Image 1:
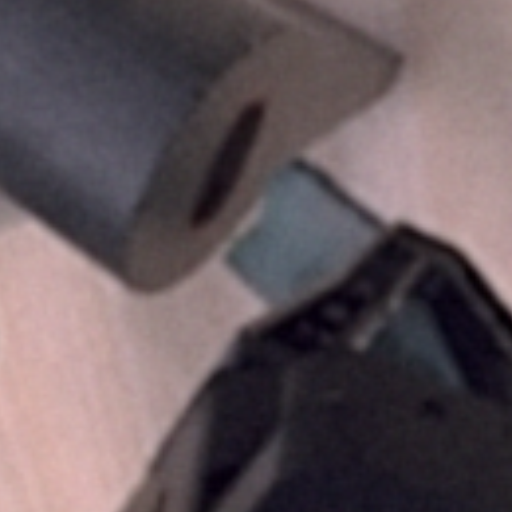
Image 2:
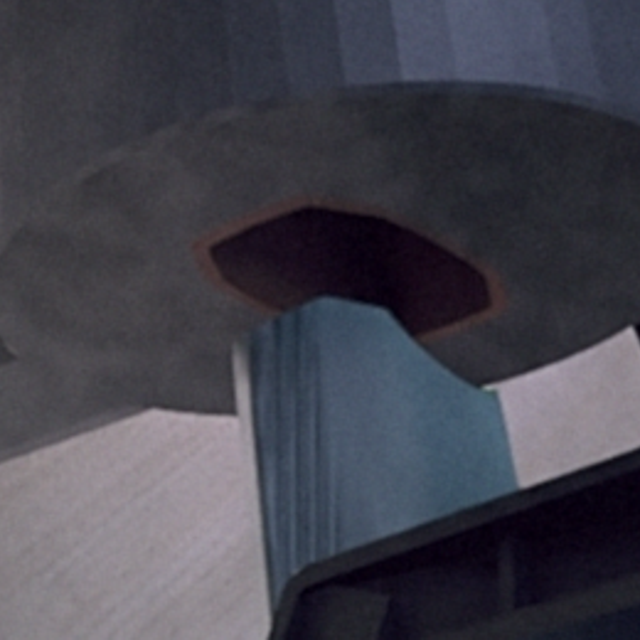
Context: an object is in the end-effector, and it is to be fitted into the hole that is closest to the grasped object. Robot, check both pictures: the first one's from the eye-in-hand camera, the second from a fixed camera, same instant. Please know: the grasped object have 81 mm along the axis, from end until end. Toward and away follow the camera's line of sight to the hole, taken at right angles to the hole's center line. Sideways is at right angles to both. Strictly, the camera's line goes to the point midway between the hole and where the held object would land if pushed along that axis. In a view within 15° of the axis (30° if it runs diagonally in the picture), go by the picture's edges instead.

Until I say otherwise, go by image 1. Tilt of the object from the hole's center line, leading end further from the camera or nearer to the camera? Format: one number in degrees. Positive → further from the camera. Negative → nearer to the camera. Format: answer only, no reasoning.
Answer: 1
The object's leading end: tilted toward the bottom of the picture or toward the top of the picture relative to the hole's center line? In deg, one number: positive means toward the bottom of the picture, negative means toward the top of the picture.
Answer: -9
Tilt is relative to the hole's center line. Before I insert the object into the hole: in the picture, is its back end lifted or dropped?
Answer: Dropped
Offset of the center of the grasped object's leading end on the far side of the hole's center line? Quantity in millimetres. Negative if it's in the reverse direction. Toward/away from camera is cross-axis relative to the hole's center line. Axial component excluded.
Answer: -0.3
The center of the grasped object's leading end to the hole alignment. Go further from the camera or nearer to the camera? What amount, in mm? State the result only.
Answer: 0.3 mm further
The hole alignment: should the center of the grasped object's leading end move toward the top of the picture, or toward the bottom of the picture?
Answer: Up
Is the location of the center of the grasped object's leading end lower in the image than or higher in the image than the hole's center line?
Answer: Lower
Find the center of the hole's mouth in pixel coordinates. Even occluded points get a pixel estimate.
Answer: (228, 165)
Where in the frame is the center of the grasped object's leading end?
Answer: (263, 209)
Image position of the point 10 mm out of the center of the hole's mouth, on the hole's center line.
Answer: (275, 195)
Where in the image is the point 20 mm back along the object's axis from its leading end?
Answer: (349, 286)
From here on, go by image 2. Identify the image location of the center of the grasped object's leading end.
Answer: (373, 383)
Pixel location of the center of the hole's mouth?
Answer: (356, 278)
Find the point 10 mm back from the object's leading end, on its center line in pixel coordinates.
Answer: (392, 508)
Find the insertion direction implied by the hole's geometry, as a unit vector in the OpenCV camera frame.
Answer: [-0.12, -0.85, 0.51]
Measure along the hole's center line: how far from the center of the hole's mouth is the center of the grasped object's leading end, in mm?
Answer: 9.7 mm
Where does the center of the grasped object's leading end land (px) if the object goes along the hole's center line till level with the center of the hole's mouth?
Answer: (357, 261)
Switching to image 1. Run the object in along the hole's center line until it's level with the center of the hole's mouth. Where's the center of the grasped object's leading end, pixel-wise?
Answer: (218, 179)
